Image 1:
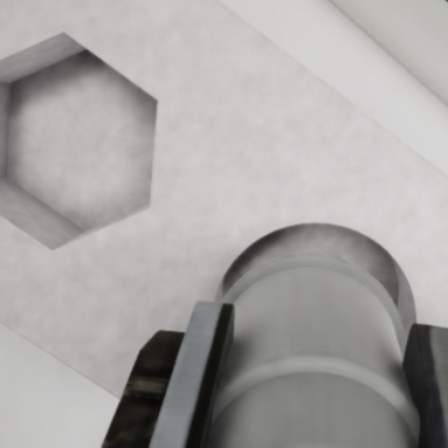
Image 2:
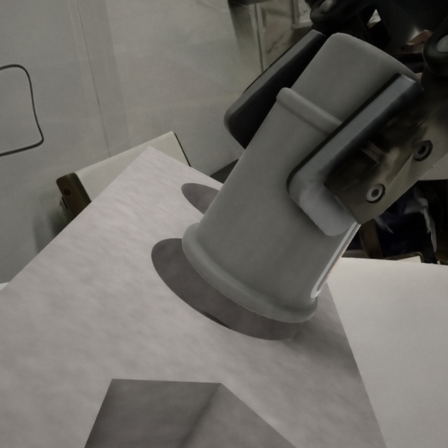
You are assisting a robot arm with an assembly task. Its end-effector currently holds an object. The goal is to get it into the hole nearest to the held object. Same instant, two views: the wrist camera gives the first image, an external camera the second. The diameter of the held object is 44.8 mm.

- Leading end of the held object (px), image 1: (307, 344)
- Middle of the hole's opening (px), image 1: (314, 323)
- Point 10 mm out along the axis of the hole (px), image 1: (316, 338)
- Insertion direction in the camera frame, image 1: [-0.05, -0.16, 0.99]
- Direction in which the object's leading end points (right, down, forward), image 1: [-0.03, -0.16, 0.99]
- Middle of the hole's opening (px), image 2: (228, 284)
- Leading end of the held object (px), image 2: (247, 275)
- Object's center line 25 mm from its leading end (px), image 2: (290, 204)
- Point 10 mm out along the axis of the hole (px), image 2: (243, 257)
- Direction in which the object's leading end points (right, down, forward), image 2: [-0.48, 0.82, 0.30]
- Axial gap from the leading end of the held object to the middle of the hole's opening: 5.4 mm
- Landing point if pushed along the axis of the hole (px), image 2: (239, 289)
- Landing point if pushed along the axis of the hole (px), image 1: (306, 336)
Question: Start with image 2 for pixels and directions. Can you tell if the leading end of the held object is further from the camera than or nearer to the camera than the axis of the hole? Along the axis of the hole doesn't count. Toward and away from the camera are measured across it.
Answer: Further
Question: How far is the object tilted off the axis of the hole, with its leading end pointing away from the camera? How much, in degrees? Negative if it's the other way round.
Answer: 1
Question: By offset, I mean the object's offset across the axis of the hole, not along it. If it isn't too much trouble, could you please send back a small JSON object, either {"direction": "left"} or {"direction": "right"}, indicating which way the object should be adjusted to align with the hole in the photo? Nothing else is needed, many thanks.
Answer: {"direction": "left"}
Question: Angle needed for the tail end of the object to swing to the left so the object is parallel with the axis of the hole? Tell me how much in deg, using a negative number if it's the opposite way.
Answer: 1
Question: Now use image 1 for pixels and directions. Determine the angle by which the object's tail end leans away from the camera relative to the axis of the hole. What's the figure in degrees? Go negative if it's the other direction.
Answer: 0
